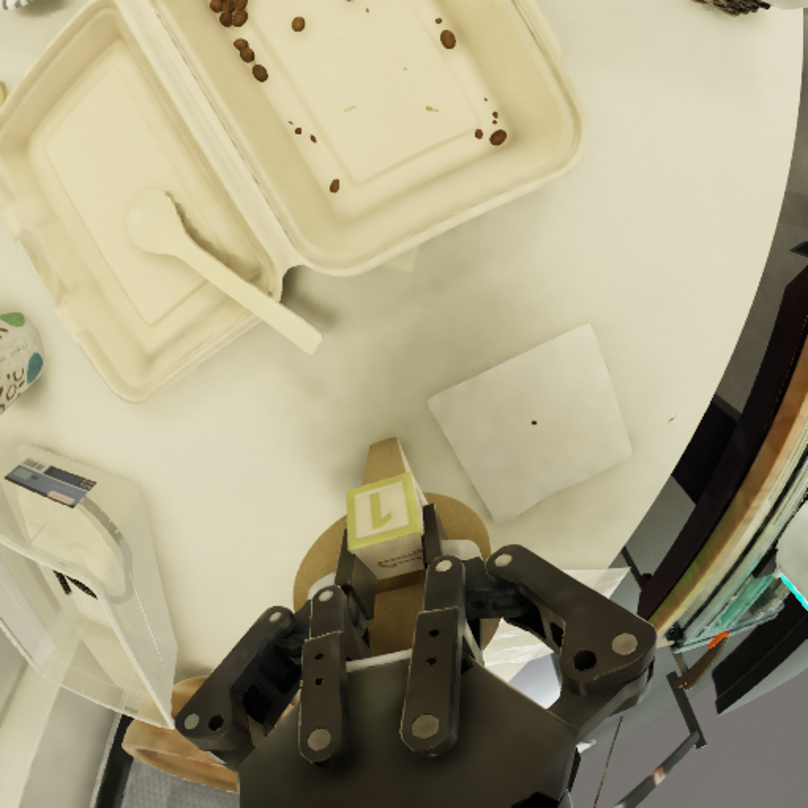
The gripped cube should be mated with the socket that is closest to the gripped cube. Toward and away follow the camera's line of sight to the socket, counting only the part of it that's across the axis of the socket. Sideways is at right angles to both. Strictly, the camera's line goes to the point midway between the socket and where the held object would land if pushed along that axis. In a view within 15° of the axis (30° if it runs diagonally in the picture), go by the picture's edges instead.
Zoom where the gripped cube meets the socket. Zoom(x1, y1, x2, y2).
zoom(310, 420, 540, 650)
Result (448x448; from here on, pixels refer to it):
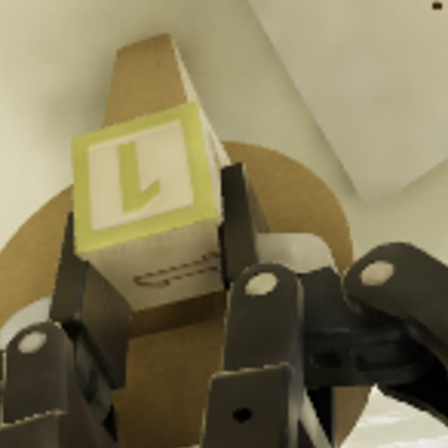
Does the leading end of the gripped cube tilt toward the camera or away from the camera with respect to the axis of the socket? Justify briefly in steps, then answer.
If it were straight, the gripped cube would be seen about 45° from end-on
It's seen about 34° from end-on
Its rear end leans 45 - 34 = 11° toward the camera, so its leading end points away from the camera
So: Away
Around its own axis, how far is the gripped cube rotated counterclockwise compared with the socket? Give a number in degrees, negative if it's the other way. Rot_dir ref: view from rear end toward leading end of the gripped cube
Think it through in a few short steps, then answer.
Across its leading end, its midline runs from [127, 257] to [248, 224]
Matched to the socket, that would run from [127, 257] to [248, 224]
So it's rolled about 0°
So: 0
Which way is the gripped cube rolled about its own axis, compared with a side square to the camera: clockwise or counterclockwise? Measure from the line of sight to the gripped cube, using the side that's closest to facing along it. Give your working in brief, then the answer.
Across its leading end, its midline runs from [127, 257] to [248, 224]
Square to the camera, that would run from [133, 275] to [240, 206]
So it's rolled about 21° clockwise
So: Clockwise
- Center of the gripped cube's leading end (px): [187, 241]
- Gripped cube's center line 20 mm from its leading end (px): [157, 197]
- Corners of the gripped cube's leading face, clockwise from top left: [122, 205], [237, 172], [259, 281], [133, 314]
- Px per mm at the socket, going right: 4.2
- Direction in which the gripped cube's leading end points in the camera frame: [0.31, 0.72, 0.62]
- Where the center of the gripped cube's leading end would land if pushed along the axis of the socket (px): [199, 264]
